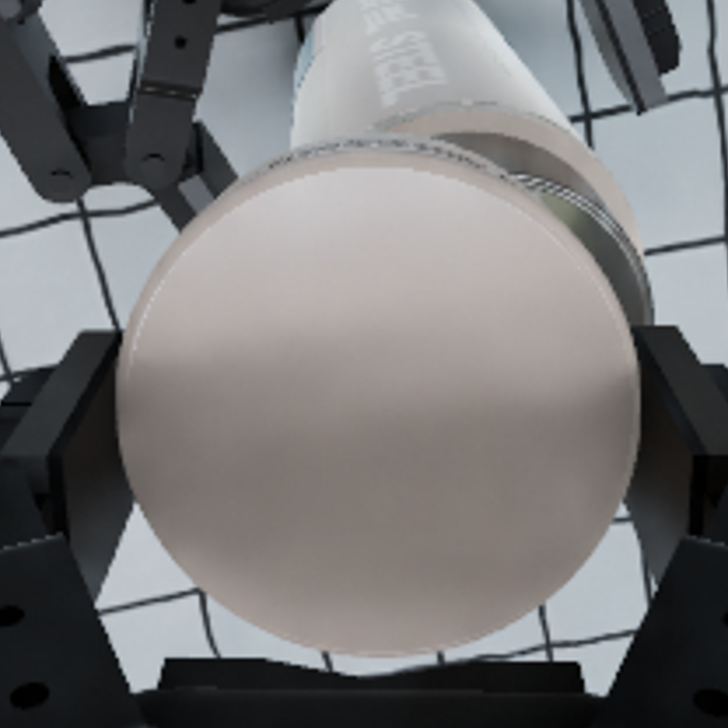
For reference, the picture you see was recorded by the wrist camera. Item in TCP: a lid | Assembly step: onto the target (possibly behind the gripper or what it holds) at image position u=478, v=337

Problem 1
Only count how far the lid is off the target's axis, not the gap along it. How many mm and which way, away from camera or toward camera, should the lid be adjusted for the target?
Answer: 8.6 mm away from the camera.
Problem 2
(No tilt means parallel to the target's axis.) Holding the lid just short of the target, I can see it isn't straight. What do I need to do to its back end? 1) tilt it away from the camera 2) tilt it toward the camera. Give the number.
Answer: 1
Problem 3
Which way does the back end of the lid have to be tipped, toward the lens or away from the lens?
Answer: Away from the lens
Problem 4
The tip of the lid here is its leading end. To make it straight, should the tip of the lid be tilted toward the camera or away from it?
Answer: The tip should be tilted 12° toward the camera.
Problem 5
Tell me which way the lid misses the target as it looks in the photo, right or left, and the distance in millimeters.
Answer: Left, 15.3 millimeters
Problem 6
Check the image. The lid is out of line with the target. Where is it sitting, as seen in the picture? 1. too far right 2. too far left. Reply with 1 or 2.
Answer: 2
